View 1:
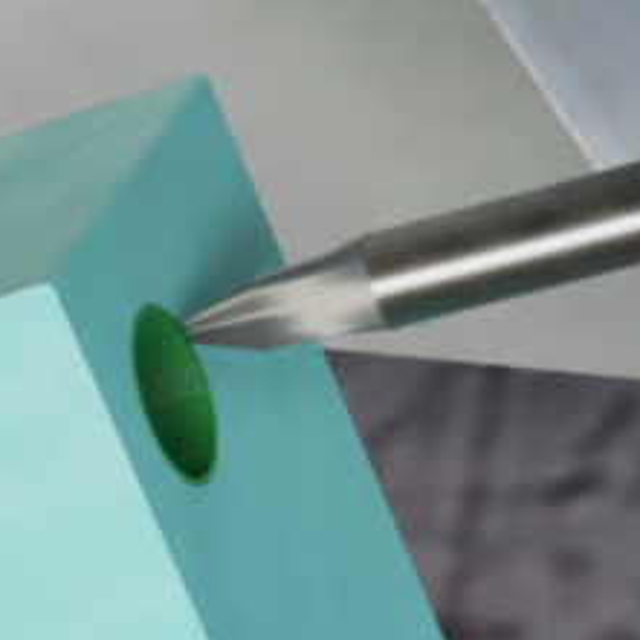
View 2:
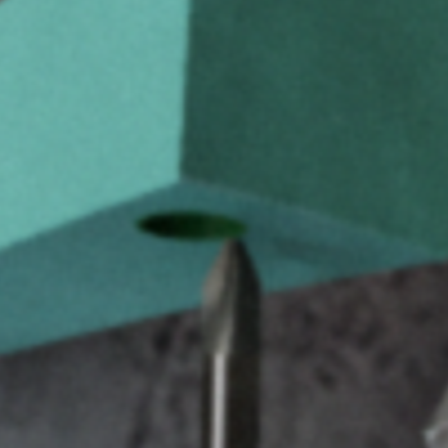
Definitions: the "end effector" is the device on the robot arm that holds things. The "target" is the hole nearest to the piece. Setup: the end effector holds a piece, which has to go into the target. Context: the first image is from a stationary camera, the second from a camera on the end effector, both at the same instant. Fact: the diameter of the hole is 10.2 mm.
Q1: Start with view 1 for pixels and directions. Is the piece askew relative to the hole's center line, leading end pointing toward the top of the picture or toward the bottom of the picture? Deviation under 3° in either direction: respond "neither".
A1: neither

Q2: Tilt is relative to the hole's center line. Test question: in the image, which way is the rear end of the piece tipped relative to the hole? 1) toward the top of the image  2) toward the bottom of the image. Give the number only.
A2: 2

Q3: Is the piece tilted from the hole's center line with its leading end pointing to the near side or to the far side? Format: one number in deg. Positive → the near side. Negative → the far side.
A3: 6.1

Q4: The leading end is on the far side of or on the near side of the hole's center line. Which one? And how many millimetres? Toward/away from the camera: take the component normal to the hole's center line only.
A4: Far side, 2.6 mm
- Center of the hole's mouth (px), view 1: (175, 394)
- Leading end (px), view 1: (191, 331)
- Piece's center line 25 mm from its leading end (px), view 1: (593, 225)
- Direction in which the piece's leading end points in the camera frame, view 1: [-0.94, 0.22, 0.26]
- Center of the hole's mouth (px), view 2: (191, 226)
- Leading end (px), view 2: (233, 239)
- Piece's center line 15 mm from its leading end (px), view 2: (231, 386)
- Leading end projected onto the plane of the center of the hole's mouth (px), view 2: (234, 229)
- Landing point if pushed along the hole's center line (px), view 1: (174, 336)

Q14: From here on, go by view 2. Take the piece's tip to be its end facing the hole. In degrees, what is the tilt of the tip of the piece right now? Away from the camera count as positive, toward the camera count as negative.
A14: -6.2°
